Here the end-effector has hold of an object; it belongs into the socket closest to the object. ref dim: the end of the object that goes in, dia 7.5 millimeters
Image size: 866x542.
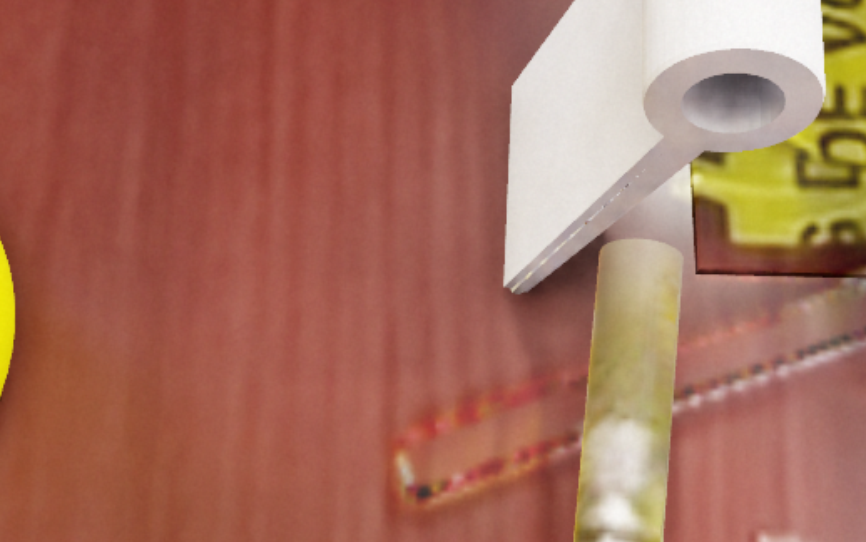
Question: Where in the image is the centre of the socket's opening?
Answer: (733, 104)
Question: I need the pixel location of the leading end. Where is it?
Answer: (641, 256)
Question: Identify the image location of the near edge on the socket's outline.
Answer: (734, 72)
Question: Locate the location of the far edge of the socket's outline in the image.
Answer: (731, 133)
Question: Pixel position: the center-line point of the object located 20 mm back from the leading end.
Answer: (624, 478)
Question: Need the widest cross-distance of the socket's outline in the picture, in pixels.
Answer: 105 px
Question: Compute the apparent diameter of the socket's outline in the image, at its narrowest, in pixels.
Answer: 60 px
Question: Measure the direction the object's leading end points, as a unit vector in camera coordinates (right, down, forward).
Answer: [0.07, -0.97, 0.25]
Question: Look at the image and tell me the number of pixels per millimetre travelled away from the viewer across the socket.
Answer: 6.2
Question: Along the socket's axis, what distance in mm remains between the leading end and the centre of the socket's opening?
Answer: 15.8 mm
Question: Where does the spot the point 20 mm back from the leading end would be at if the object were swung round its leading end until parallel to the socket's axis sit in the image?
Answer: (641, 477)
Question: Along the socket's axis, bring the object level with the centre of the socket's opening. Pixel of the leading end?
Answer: (641, 99)
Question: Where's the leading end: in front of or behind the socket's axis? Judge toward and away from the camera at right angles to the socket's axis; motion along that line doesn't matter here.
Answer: in front
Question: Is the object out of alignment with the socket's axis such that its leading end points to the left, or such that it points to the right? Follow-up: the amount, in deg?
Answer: right, 4°
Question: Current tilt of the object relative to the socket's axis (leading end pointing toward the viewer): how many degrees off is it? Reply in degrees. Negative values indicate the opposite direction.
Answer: +2
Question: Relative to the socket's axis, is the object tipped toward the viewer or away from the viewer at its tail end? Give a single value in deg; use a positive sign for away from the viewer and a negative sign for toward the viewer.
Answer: +2
